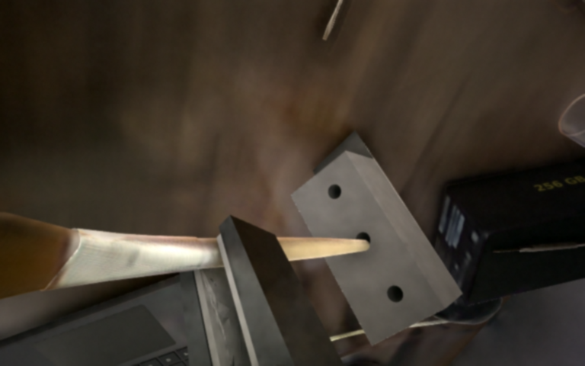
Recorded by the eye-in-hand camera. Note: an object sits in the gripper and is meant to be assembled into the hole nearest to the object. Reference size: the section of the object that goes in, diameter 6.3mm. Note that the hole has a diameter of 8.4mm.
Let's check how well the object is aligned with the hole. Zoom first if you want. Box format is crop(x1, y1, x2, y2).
crop(310, 190, 410, 290)
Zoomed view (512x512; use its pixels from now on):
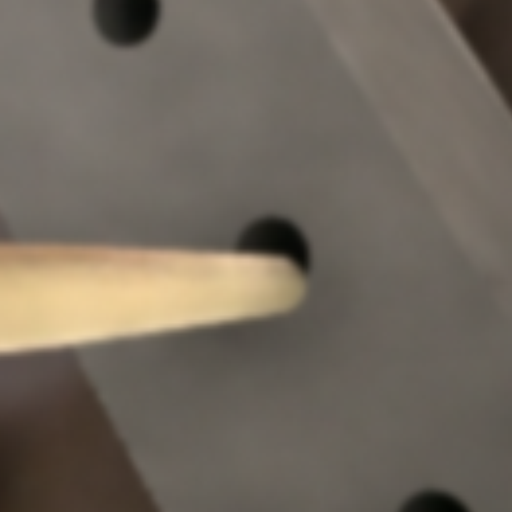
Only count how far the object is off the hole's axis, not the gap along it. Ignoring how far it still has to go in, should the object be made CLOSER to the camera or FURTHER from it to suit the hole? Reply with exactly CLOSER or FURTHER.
FURTHER
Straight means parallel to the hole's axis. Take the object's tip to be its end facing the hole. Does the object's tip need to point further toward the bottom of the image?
No
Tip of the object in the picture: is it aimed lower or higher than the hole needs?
lower
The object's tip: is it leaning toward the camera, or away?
away
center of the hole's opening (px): (272, 256)
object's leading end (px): (285, 284)
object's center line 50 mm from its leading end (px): (89, 293)
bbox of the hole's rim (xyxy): [235, 216, 310, 296]
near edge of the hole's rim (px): (309, 251)
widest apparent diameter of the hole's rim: 81 px
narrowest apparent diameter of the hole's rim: 74 px
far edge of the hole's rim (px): (235, 262)
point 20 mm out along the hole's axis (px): (188, 267)
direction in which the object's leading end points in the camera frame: [0.47, 0.12, 0.87]
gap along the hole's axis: 0.68 cm
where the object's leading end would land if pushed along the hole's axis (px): (312, 279)
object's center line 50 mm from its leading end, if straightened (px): (35, 324)
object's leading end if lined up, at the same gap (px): (245, 260)
